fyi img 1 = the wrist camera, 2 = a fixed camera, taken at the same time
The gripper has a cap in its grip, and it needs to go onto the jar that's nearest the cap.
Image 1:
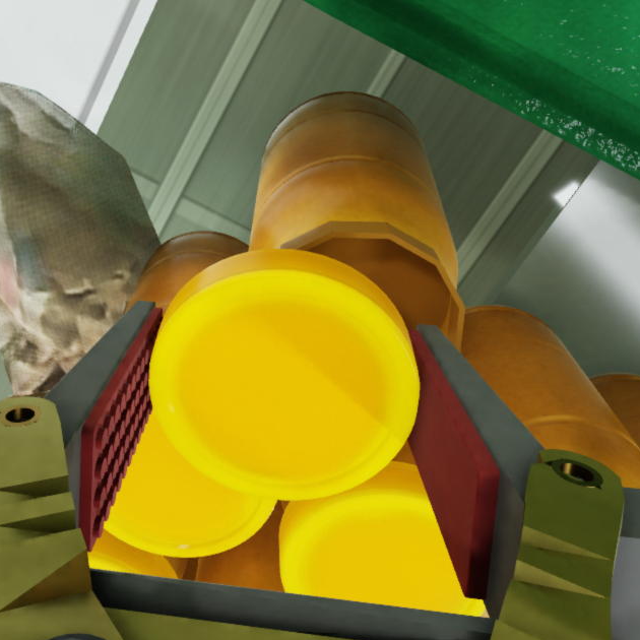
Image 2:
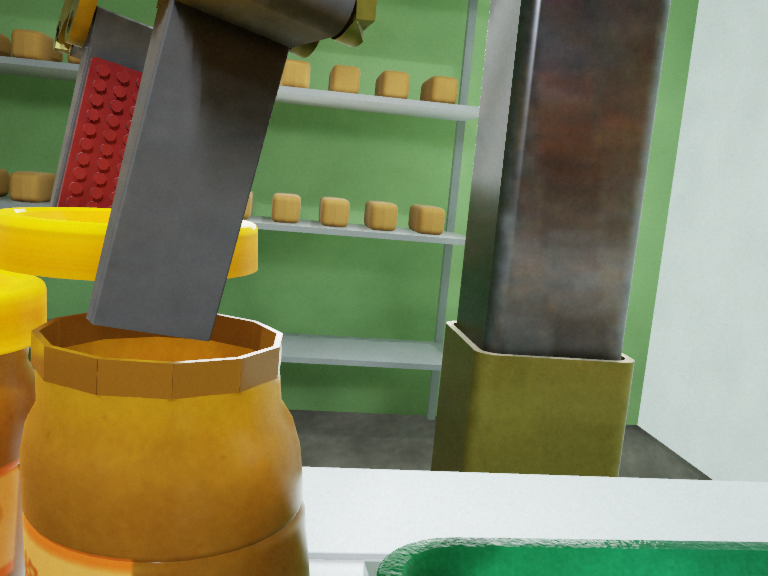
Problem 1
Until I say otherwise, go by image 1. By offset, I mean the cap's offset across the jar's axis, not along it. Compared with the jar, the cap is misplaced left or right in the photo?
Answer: Left
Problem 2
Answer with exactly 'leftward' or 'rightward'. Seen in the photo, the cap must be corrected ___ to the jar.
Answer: rightward
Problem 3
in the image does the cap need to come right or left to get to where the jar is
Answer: right
